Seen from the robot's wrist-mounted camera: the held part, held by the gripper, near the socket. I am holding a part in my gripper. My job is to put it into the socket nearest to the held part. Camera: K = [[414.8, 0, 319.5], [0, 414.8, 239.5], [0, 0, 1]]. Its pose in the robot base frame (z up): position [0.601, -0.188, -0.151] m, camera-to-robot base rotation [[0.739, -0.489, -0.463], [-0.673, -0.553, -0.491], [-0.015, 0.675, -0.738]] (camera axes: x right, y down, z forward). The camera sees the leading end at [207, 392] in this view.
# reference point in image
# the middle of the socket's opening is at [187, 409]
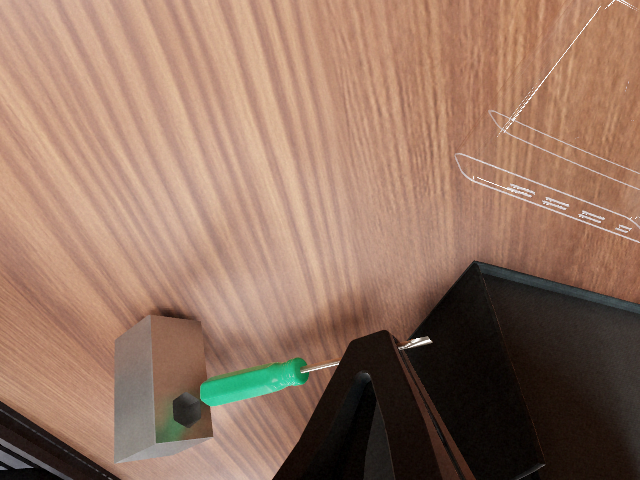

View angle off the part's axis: 39°
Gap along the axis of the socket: 5.5 mm
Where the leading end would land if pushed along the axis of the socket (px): [199, 396]
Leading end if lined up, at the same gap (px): [195, 405]
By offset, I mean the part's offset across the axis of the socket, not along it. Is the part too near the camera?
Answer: No
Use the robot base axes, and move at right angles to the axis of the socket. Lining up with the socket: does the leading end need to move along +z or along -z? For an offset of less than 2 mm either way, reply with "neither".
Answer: +z
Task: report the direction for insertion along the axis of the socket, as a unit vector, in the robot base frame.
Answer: [-1.00, 0.00, 0.00]
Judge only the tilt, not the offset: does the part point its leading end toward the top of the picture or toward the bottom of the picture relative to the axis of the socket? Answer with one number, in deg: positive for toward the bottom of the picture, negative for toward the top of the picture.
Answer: -9
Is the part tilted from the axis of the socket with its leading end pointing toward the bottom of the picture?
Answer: No
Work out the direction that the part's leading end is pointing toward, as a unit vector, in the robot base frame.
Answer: [-0.99, 0.09, -0.13]
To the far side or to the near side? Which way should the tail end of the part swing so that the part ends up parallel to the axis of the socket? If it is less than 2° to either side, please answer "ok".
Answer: ok
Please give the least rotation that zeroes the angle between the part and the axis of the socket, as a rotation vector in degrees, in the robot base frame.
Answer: [0, 8, 5]
